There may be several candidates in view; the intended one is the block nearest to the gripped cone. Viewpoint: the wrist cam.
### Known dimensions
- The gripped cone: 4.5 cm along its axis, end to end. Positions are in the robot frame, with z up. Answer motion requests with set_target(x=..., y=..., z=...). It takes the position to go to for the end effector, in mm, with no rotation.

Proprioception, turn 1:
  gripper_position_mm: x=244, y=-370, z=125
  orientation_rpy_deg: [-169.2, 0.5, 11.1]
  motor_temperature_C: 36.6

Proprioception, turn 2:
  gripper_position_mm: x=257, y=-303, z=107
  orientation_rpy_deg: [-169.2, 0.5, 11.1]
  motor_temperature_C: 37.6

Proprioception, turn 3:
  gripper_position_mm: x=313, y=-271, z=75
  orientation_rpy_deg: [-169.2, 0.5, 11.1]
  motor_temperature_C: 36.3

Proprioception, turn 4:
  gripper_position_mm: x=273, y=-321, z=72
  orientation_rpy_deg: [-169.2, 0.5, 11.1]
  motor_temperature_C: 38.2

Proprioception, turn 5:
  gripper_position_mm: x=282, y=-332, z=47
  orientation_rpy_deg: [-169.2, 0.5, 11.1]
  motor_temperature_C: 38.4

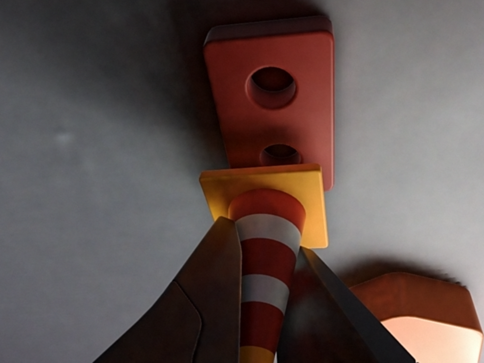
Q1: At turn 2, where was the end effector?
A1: x=257, y=-303, z=107
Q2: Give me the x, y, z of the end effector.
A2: x=282, y=-332, z=47
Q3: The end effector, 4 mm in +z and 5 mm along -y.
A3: set_target(x=282, y=-337, z=51)
